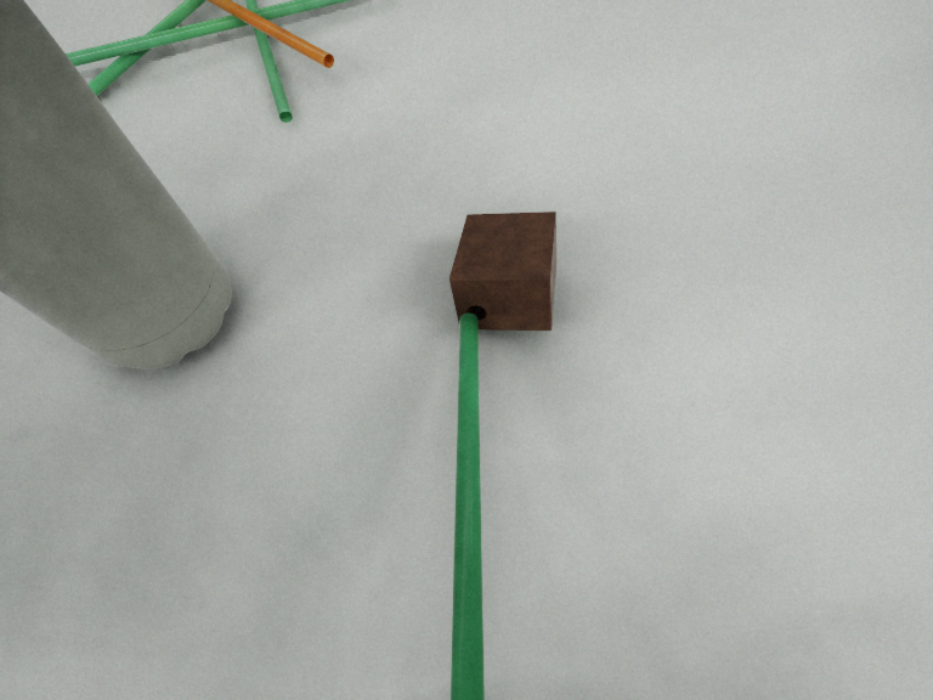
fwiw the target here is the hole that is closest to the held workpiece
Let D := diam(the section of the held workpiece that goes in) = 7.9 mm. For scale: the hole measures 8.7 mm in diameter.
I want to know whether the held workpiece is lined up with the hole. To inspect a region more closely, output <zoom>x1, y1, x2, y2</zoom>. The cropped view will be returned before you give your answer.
<zoom>410, 290, 540, 420</zoom>
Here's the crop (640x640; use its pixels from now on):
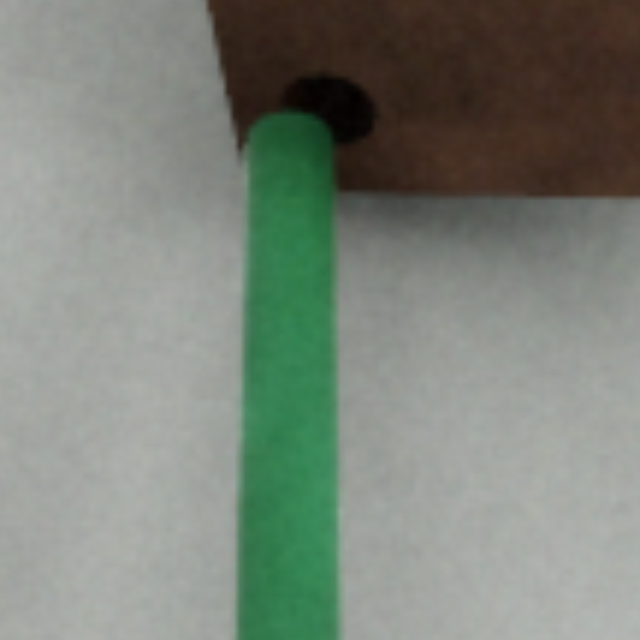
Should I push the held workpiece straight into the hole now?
No. Swing the held workpiece's back end 8° left and 8° to the far side, pivoting on its leading end. Move the held workpiece 2.6 mm right and 3.6 mm to the near side. Then guide it straight in.
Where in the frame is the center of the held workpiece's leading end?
[289, 146]
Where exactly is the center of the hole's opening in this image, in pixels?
[327, 110]
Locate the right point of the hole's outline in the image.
[376, 121]
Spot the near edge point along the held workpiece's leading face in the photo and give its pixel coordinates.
[296, 111]
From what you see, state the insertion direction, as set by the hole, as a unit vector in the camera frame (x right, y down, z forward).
[0.16, -0.74, 0.65]
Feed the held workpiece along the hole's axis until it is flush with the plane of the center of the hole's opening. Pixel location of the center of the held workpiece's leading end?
[292, 132]
